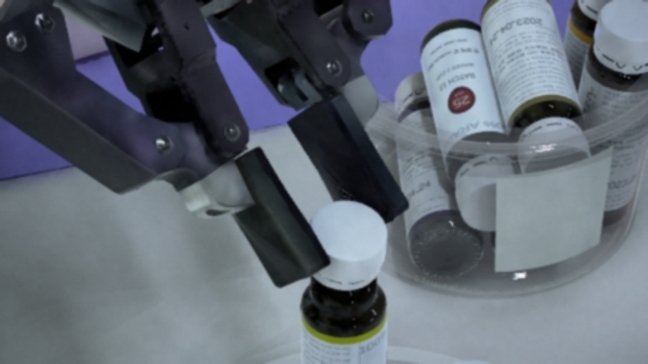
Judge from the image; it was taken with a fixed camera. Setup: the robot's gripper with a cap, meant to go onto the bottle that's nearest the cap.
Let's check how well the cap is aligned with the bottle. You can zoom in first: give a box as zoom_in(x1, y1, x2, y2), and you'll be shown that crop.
zoom_in(290, 190, 420, 320)
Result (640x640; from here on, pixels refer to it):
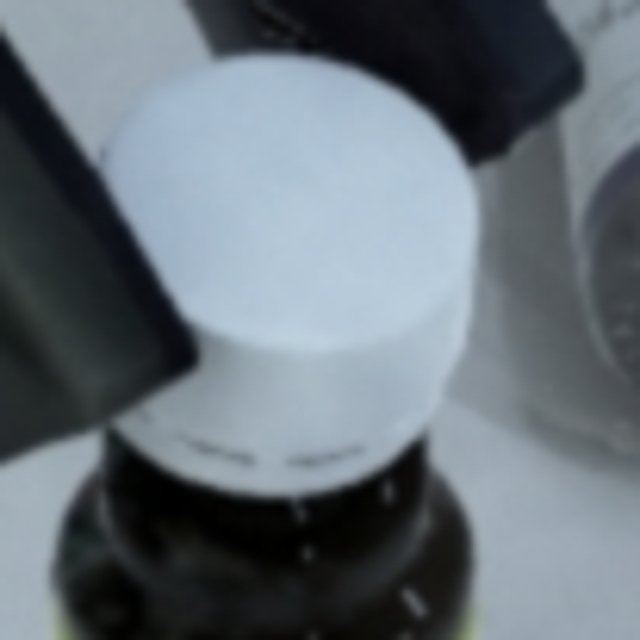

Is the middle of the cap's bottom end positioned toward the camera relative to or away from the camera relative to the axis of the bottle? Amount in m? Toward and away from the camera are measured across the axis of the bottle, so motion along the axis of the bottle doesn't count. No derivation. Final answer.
0.0001 m away

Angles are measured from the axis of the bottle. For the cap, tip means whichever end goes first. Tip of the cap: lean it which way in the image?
Right

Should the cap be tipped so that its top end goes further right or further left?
left

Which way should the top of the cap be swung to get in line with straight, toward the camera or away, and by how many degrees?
Away from the camera, 8°
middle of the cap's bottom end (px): (260, 350)
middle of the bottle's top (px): (264, 436)
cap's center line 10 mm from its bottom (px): (281, 238)
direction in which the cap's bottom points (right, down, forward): [-0.11, 0.64, 0.76]
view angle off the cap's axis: 39°
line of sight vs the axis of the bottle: 46°
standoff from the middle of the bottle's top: 0.0066 m
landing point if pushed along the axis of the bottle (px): (260, 436)
